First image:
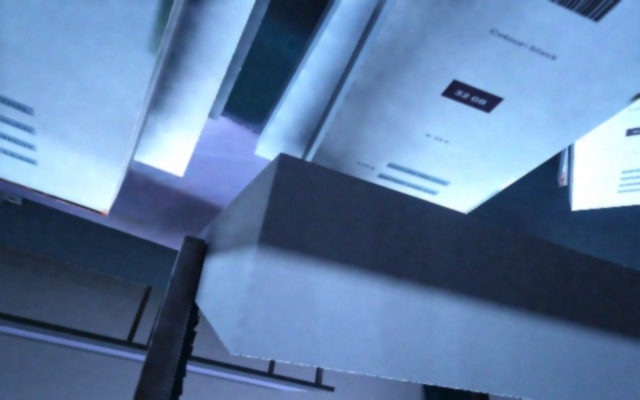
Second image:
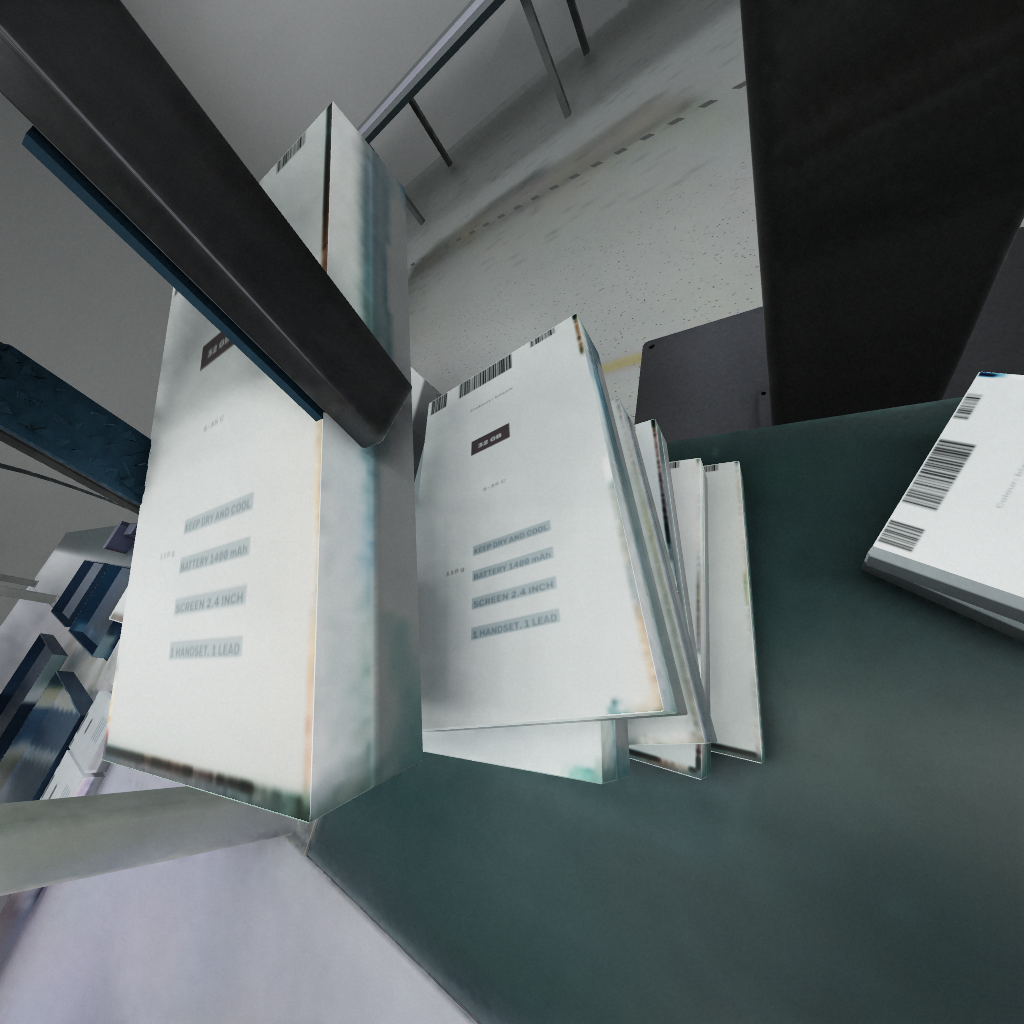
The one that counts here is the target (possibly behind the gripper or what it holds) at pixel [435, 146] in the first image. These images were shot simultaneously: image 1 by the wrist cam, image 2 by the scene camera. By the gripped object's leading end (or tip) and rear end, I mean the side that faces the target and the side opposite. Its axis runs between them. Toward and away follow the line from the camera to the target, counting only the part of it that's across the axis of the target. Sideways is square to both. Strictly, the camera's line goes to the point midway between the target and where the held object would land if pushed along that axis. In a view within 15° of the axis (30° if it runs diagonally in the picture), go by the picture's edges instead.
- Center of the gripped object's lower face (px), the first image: [341, 251]
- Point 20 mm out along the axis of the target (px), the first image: [435, 186]
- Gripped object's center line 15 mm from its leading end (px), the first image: [333, 295]
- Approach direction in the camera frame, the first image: [0.14, -0.85, 0.50]
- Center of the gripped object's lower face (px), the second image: [306, 463]
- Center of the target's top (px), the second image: [496, 492]
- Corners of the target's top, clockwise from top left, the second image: [427, 402], [577, 311], [666, 713], [389, 733]
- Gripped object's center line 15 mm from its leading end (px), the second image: [253, 448]
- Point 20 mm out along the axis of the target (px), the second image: [462, 465]
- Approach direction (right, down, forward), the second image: [0.55, 0.42, 0.72]
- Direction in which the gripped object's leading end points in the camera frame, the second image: [0.50, 0.16, 0.85]
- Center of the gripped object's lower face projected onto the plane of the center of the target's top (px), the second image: [431, 531]
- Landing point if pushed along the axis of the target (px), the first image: [356, 130]
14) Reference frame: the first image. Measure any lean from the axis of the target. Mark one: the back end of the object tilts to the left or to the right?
left
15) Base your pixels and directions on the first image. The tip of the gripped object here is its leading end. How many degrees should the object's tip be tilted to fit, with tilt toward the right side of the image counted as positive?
-6°
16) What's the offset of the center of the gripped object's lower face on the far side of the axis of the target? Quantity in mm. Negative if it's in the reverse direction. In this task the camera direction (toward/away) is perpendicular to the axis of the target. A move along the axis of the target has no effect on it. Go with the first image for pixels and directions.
-9
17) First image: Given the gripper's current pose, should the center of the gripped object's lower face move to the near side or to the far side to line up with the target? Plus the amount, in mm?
9 mm to the far side
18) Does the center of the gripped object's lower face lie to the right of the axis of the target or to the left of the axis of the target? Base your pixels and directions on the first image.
Left
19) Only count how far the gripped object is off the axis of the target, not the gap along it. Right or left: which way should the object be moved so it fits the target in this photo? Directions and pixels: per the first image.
right
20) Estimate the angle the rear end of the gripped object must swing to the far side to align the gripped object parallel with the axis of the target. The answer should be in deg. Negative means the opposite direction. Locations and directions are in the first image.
-16
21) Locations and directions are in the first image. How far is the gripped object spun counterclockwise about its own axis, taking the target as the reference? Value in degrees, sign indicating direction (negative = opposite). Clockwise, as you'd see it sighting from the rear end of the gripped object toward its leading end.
-7
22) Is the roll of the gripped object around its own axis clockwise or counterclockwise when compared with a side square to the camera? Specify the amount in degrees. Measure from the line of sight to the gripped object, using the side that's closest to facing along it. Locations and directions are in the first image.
23° clockwise
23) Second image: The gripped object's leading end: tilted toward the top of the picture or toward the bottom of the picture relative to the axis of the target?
Up
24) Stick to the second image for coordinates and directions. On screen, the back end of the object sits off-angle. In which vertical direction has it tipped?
Down
